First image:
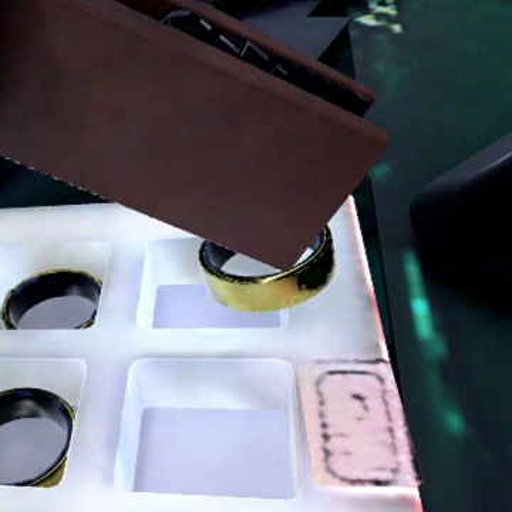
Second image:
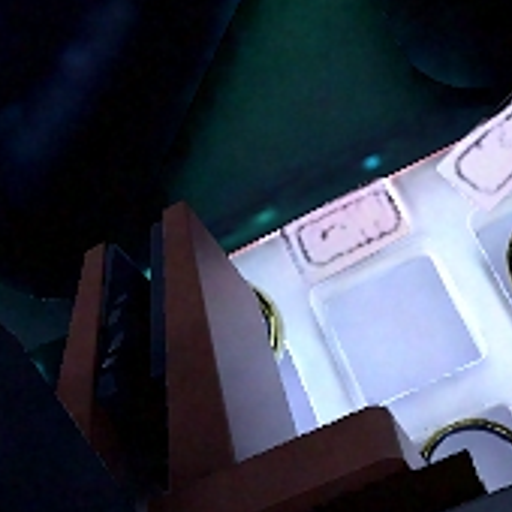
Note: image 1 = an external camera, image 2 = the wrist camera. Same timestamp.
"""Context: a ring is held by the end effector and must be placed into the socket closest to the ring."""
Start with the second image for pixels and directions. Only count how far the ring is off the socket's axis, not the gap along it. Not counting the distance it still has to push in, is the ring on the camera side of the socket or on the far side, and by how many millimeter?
On the far side, 4.3 mm.

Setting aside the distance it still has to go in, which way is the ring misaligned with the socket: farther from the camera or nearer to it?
Farther

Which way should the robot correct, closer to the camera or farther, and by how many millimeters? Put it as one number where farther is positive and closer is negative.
-4.3 mm

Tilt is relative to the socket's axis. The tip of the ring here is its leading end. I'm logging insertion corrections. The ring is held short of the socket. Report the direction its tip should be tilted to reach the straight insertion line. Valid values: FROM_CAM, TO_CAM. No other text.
TO_CAM

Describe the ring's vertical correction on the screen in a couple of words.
Move it down

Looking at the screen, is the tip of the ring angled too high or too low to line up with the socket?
Too high

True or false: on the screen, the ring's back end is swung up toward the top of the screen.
False
